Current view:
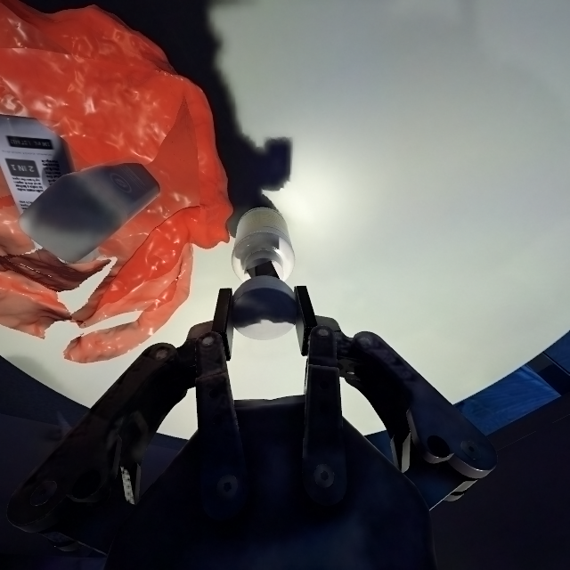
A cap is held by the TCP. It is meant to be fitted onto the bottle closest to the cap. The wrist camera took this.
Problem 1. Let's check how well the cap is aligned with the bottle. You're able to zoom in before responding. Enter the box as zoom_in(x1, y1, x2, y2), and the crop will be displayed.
zoom_in(200, 220, 330, 350)
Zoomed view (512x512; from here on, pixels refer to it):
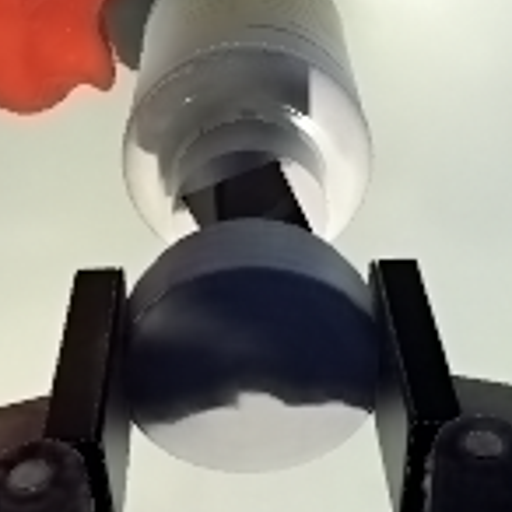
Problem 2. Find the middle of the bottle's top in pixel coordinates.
x=250, y=219
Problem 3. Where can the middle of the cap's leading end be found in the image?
x=250, y=315
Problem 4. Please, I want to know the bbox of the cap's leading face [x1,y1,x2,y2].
[136, 219, 362, 400]
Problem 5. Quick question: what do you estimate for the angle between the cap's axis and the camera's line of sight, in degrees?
37
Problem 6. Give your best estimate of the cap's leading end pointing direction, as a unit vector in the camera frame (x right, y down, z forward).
[-0.09, -0.55, 0.83]
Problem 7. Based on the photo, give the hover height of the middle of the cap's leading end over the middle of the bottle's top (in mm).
45.0
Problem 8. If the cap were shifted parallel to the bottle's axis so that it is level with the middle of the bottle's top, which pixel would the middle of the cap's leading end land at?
x=247, y=176
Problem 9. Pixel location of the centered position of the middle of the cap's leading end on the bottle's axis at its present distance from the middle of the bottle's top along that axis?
x=254, y=363
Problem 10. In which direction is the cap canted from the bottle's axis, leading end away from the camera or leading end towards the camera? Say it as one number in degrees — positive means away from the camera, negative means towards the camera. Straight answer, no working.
1
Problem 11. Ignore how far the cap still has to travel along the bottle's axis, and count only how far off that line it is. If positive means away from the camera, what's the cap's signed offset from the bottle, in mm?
-9.9 mm
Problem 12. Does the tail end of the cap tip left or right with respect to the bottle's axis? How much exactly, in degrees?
0°
